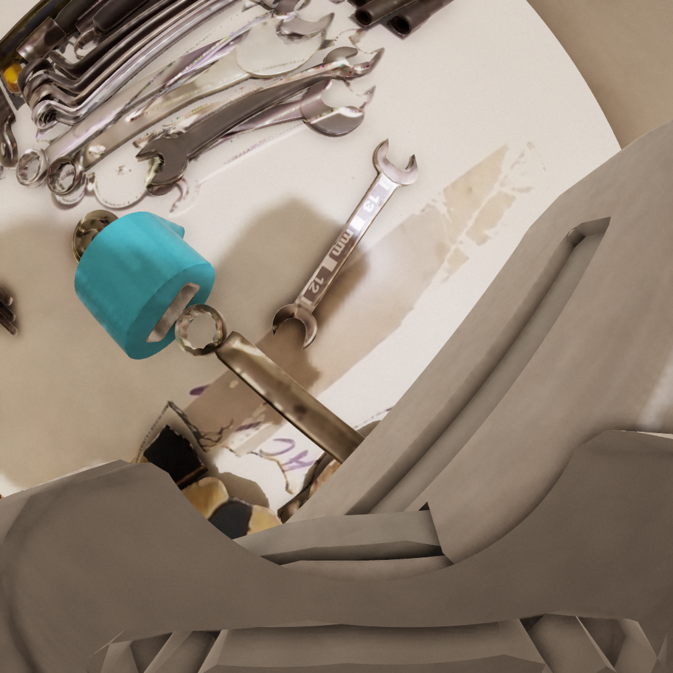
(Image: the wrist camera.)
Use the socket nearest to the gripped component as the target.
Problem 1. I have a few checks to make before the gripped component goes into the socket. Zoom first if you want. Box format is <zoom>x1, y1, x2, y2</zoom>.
<zoom>100, 230, 320, 450</zoom>
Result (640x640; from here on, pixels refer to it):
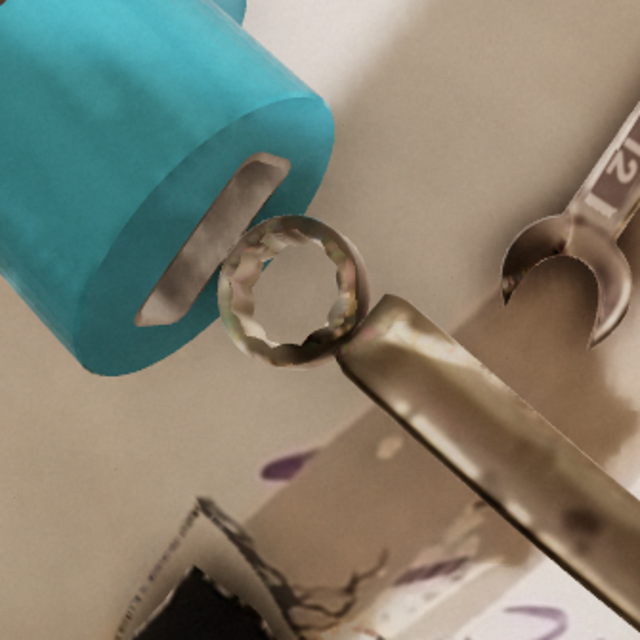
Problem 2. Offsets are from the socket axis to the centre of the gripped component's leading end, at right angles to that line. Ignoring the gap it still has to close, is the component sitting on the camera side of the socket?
No
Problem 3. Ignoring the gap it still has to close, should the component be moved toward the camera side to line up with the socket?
Yes
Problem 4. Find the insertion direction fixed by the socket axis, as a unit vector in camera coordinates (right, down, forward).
[-0.77, -0.64, -0.01]
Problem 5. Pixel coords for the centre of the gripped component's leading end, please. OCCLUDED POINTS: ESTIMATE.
[242, 246]
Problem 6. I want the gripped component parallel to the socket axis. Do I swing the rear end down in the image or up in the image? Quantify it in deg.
0°
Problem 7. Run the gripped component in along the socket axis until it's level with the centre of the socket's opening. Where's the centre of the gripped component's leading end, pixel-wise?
[240, 244]
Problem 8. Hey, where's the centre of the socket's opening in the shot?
[212, 241]
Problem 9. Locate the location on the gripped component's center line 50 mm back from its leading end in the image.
[493, 469]
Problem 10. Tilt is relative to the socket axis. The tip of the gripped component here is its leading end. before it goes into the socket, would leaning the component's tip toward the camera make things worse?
no
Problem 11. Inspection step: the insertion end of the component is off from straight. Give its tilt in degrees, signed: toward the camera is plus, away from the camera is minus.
-5°
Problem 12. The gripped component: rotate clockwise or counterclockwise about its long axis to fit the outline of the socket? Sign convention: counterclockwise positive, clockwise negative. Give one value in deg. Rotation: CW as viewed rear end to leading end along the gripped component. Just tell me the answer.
8
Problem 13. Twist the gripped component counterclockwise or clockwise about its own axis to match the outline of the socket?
Counterclockwise
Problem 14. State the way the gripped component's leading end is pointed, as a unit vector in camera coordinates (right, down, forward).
[-0.78, -0.62, 0.06]
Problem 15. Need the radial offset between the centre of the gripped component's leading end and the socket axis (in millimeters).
9.3 mm
